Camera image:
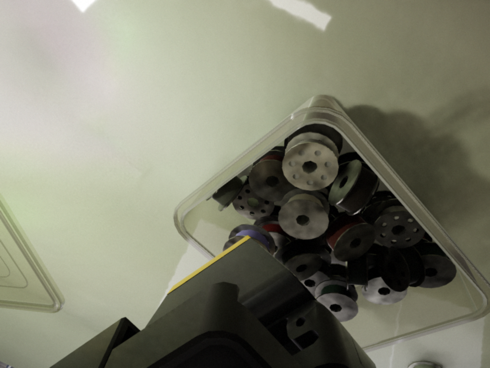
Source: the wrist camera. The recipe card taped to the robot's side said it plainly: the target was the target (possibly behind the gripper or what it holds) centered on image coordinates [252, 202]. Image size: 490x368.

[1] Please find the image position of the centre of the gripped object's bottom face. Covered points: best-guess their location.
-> (251, 243)
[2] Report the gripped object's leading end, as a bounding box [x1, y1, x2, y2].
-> [229, 224, 275, 262]
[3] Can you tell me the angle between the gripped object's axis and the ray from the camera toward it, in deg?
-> 40.9°
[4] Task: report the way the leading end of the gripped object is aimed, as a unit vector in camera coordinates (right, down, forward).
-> [0.26, -0.48, 0.84]
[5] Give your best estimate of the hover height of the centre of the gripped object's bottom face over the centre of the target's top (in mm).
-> 22.6 mm
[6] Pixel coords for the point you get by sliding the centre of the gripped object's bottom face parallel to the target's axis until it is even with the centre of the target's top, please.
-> (260, 211)
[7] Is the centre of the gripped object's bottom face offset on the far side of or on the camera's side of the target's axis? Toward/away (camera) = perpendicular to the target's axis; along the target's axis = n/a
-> Far side
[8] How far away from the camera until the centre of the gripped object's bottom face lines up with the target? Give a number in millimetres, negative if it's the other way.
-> -3.8
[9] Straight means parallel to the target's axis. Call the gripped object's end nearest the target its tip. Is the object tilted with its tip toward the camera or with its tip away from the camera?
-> It's tilted 4.1° with its tip away from the camera.
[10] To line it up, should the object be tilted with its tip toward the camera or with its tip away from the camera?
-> Tilt it 4.1° with its tip toward the camera.
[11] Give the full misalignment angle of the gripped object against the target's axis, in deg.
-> 5.6°
